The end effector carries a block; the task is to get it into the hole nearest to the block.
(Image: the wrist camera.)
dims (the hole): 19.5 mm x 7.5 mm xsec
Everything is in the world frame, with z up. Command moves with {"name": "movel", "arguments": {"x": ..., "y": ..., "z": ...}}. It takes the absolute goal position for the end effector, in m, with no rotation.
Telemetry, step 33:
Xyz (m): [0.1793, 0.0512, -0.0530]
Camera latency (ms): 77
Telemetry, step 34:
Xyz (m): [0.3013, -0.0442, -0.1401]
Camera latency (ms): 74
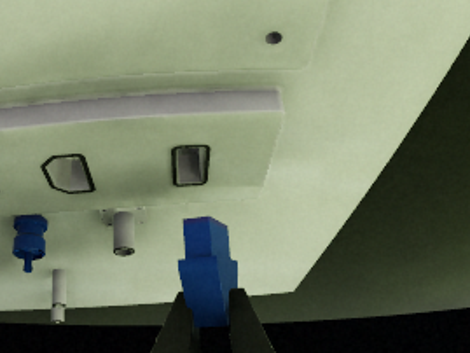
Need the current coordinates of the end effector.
[0.3013, -0.0442, -0.1401]
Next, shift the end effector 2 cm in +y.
{"name": "movel", "arguments": {"x": 0.3013, "y": -0.0242, "z": -0.1401}}
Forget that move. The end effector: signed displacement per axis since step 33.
[0.1220, -0.0954, -0.0871]
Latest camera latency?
74 ms
